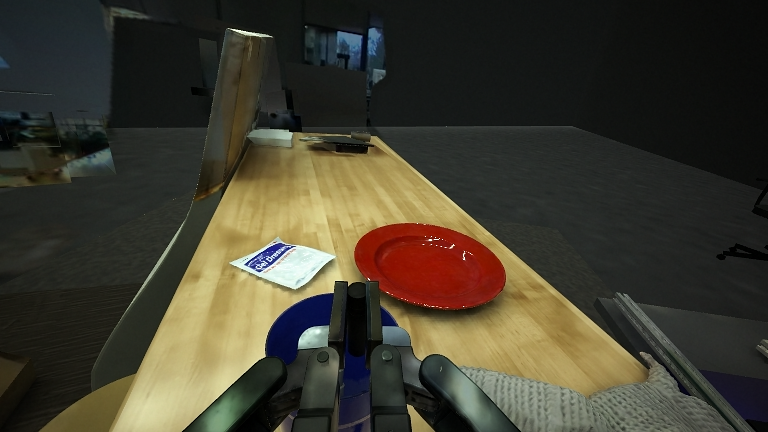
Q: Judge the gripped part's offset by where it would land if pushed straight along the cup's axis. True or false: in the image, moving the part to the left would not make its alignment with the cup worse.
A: True
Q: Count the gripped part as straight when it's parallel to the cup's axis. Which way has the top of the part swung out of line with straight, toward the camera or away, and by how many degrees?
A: Toward the camera, 8.5°
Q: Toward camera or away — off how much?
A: 20.1 mm toward the camera.
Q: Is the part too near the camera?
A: Yes
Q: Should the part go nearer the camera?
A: No
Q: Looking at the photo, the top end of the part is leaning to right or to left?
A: left
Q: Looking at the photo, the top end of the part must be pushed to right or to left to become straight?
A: right
